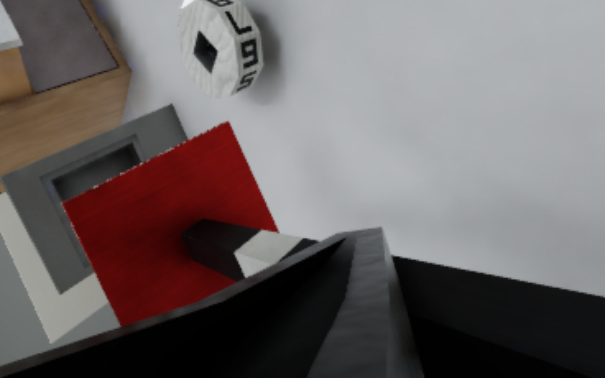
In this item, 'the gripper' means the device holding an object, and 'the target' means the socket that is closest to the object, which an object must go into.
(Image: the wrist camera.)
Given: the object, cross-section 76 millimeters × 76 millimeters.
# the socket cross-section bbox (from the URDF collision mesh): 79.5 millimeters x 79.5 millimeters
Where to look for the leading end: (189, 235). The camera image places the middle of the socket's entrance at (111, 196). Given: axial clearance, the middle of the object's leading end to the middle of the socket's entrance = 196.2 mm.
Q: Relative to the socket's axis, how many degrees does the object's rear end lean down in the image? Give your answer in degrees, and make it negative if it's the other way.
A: -4

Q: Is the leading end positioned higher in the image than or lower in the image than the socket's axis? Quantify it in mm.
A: Higher, 2.2 mm
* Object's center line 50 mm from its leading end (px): (257, 258)
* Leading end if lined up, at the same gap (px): (202, 239)
